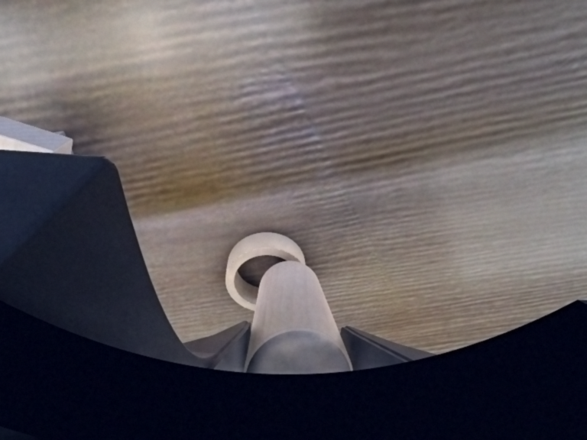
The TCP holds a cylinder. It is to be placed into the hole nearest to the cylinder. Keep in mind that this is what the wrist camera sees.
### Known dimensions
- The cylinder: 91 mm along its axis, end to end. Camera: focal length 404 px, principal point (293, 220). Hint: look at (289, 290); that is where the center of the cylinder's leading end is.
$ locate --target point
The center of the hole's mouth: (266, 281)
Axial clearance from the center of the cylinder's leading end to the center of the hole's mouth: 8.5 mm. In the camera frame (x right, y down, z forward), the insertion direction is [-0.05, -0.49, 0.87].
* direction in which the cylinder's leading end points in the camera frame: [-0.03, -0.10, 0.99]
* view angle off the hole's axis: 38°
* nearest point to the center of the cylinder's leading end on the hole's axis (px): (266, 292)
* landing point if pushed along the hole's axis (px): (288, 280)
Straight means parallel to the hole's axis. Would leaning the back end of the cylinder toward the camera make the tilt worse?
Yes
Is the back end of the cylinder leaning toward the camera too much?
Yes
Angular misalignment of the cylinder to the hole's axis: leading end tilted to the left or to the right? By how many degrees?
right, 1°
